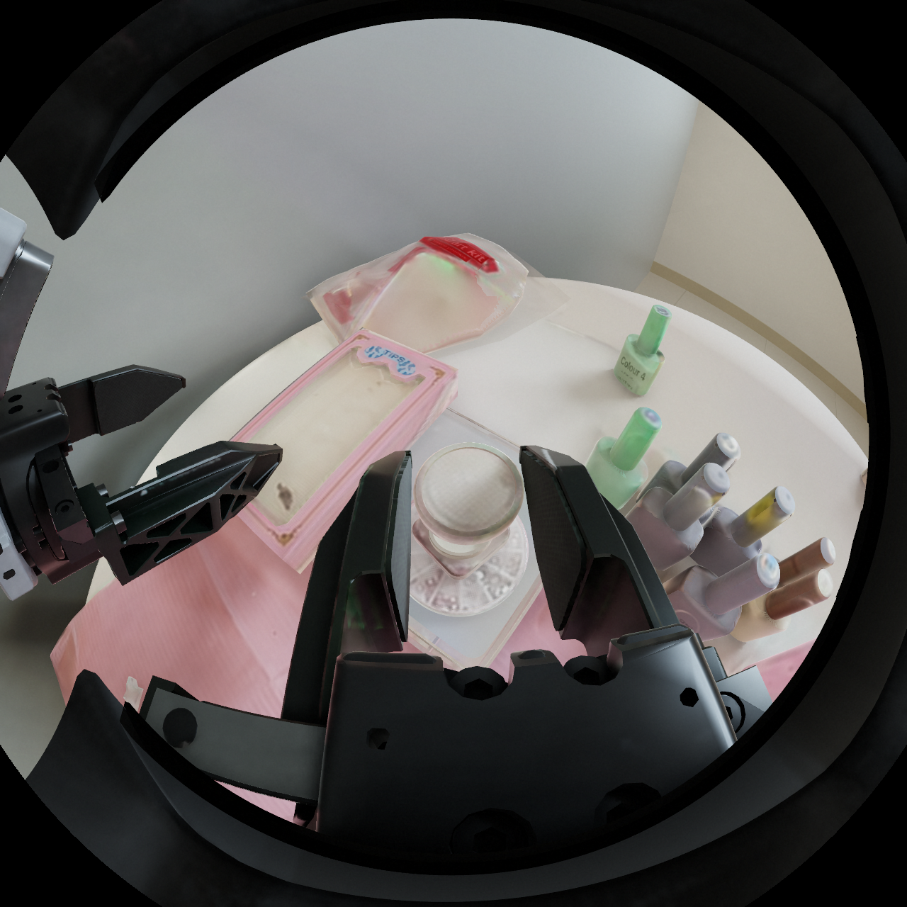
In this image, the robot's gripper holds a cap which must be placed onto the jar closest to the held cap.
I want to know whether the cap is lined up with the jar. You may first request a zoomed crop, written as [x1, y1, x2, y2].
[350, 410, 570, 630]
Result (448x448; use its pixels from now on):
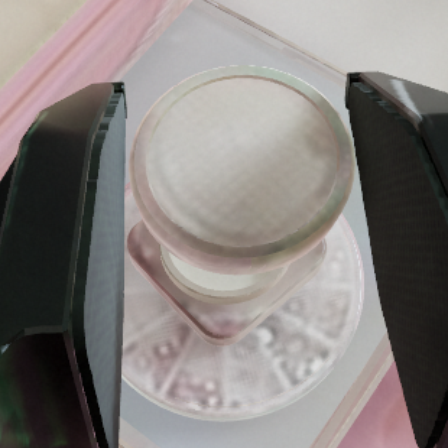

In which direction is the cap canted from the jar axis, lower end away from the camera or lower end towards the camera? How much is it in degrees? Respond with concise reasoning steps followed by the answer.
Lower end at [241, 175]
10 mm back along its center line: [245, 146]
If it were straight, that would be at [244, 140]
The difference has a component of 5.8 px towards the camera
At about 6.59 px/mm, that's 5.8 / 6.59 = 0.9 mm
Its tail end leans asin(0.9 / 10) = 5° that way, so its lower end points away from the camera
Answer: Away, 5°

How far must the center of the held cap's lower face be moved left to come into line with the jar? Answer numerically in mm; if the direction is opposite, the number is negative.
+1.5

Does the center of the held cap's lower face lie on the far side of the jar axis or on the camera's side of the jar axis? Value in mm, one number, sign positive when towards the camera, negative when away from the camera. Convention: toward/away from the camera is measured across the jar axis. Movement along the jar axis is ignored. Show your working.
Lower end at [241, 175], jar at [227, 234]
Gap along the axis ≈ 36.2 mm
Pushed straight on, it lands at [232, 264]
Its miss has a component of 29.3 px towards the camera
Scale that way ≈ 4.92 px/mm
Offset = 29.3 / 4.92 = 6.0 mm
Answer: +6.0

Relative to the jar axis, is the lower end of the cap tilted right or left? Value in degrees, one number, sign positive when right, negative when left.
-1

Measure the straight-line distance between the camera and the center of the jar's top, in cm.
14.4 cm

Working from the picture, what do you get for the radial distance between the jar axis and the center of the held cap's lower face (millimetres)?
6.1 mm
